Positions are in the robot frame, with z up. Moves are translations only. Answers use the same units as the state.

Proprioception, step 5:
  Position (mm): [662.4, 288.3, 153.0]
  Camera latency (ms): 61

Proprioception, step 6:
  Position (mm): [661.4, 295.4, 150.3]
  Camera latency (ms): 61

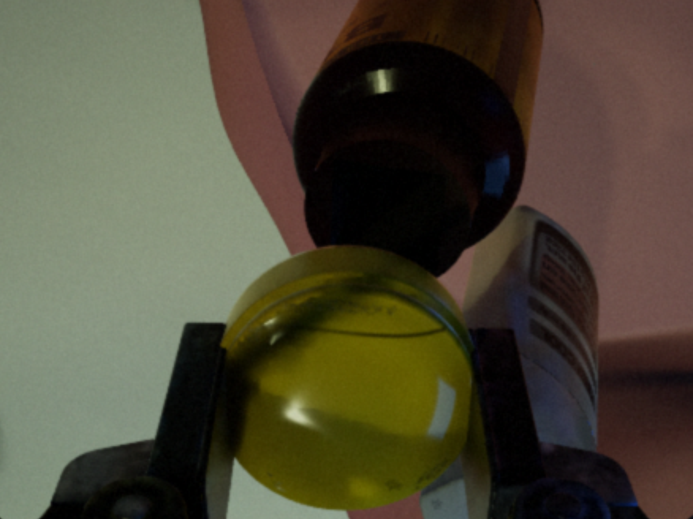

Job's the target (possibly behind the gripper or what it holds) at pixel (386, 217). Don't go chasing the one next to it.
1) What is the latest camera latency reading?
61 ms
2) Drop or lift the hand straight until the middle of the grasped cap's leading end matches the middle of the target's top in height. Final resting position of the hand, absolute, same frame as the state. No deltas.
[661.4, 295.4, 110.4]
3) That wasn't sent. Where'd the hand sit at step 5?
[662.4, 288.3, 153.0]
